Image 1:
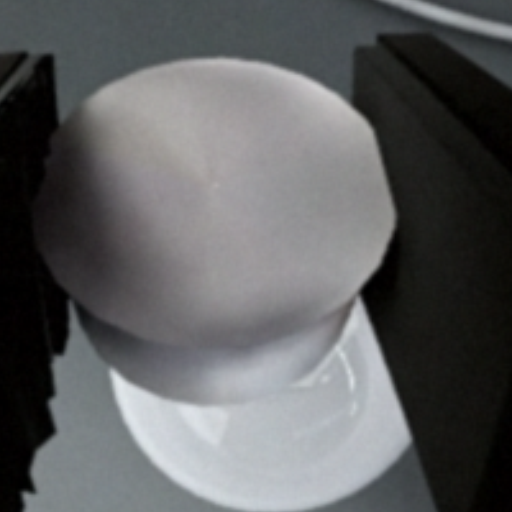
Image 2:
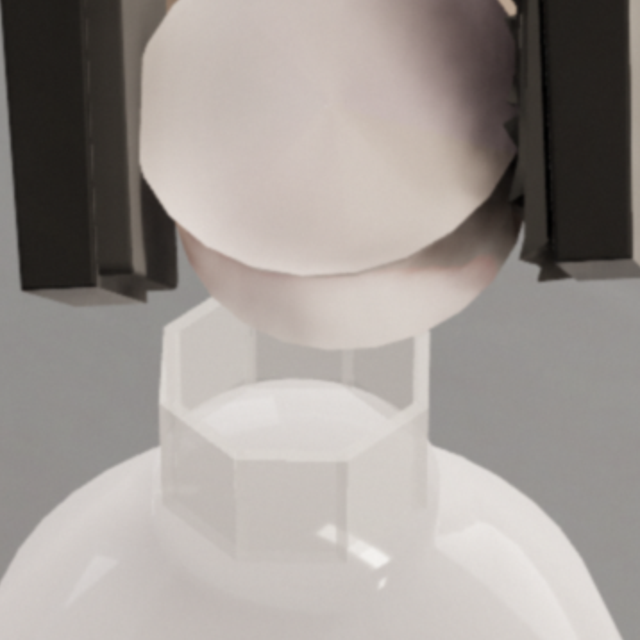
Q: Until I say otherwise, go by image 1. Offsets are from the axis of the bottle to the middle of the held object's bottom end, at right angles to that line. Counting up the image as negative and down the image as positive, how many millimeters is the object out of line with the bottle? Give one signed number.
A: +0.6 mm
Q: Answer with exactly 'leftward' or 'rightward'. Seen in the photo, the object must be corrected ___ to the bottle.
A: rightward
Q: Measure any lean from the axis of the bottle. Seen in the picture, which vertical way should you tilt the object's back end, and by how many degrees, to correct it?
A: Down, 19°
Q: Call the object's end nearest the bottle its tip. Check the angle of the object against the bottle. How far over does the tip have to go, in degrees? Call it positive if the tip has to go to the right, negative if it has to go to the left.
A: +6°
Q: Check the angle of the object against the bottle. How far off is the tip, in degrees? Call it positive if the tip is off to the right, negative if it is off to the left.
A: -6°
